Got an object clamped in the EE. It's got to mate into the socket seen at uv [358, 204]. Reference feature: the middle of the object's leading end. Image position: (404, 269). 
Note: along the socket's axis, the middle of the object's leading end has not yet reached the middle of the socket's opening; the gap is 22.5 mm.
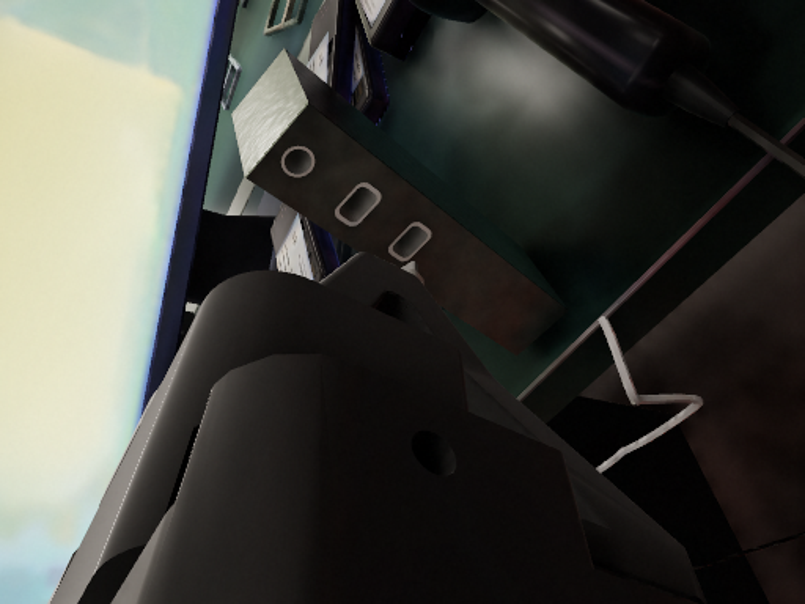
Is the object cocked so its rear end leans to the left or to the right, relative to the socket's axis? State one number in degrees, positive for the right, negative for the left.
-14

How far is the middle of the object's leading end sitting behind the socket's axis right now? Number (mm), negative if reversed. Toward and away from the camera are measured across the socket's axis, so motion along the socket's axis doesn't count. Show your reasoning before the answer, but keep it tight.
Leading end at (404, 269), socket at (358, 204)
Gap along the axis ≈ 22.5 mm
Pushed straight in, it lands at (380, 219)
Its miss has a component of 22.6 px away from the viewer
Scale that way ≈ 3.31 px/mm
Offset = 22.6 / 3.31 = 6.8 mm
So: +6.8

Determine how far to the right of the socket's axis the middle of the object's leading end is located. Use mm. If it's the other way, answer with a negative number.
+3.5

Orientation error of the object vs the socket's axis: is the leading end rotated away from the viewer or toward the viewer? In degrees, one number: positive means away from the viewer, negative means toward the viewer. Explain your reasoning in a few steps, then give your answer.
Leading end at (404, 269)
10 mm back along its center line: (403, 293)
If it were straight, that would be at (417, 294)
The difference has a component of 5.5 px toward the viewer
At about 3.39 px/mm, that's 5.5 / 3.39 = 1.6 mm
Its rear end leans asin(1.6 / 10) = 9° that way, so its leading end points away from the viewer
So: +9

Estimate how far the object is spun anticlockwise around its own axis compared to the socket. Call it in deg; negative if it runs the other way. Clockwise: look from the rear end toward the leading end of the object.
-10
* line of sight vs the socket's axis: 33°
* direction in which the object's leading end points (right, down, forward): [0.01, -0.58, 0.82]
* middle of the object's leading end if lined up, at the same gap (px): (380, 254)
